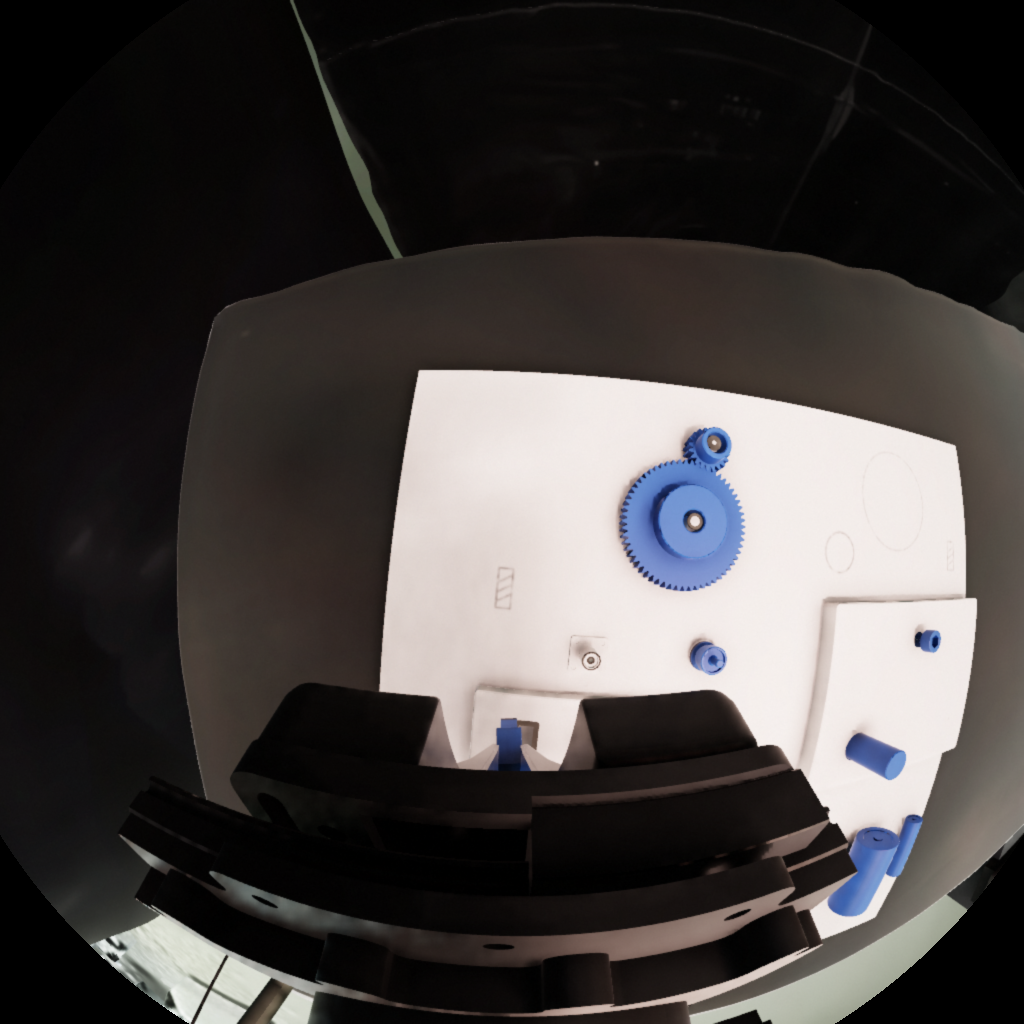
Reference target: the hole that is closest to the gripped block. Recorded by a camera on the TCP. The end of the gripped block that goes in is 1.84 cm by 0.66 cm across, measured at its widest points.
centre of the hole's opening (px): [523, 744]
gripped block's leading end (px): [509, 736]
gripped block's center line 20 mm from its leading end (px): [509, 764]
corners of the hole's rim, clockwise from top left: [517, 725], [533, 726], [529, 763], [513, 761]
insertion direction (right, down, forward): [0.09, 0.16, 0.98]
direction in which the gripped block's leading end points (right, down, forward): [-0.01, -0.04, 1.00]
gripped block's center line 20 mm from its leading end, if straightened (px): [504, 755]
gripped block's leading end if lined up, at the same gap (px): [520, 762]
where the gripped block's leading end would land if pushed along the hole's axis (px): [513, 720]
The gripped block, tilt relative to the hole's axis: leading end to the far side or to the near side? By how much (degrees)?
near side, 11°
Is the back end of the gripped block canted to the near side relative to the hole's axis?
no
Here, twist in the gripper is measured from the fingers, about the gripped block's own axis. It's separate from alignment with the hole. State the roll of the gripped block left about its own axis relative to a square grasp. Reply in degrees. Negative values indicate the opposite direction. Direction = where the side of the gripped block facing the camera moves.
+3
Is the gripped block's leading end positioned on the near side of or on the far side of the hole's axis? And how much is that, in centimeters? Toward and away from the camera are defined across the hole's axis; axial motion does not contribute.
near side, 1.12 cm
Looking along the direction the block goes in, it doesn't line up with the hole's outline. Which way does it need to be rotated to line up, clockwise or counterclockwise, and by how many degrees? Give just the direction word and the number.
clockwise 7
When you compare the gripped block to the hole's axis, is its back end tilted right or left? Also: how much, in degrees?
right, 7°
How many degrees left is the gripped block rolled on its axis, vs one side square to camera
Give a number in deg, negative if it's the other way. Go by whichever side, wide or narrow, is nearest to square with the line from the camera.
+2
